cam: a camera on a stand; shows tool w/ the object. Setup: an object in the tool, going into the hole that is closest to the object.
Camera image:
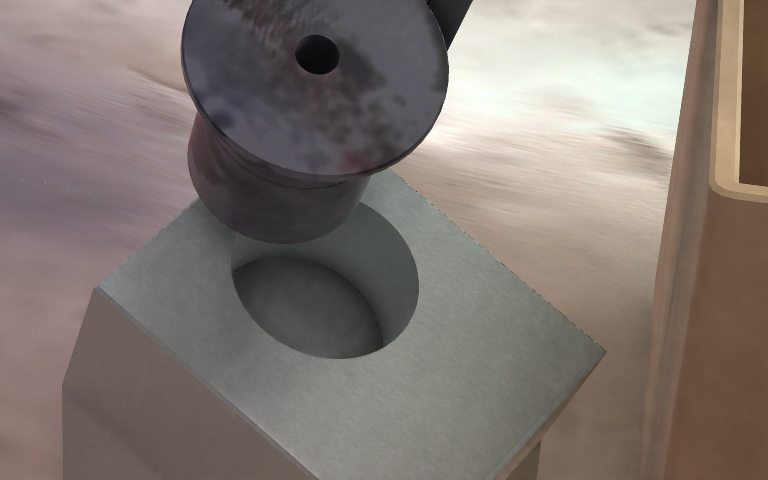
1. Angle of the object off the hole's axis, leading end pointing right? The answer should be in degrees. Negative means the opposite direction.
1
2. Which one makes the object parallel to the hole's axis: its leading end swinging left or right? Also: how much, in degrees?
left, 1°
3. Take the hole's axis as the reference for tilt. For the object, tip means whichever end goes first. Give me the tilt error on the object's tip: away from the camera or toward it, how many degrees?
Away from the camera, 7°
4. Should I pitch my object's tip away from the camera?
No.
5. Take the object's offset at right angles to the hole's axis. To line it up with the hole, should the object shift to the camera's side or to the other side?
the camera's side
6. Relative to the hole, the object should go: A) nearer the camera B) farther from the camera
A
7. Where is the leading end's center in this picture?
x=276, y=164
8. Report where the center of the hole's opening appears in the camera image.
x=325, y=272
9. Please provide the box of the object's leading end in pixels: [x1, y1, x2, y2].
[186, 84, 365, 247]
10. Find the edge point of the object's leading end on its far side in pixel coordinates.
x=310, y=93
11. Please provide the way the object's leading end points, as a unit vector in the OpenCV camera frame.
[-0.21, 0.41, 0.89]
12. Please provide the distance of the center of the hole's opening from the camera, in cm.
42.7 cm
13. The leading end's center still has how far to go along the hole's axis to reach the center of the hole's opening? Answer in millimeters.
9.3 mm
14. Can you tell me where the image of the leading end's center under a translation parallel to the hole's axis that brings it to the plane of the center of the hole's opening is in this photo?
x=266, y=189
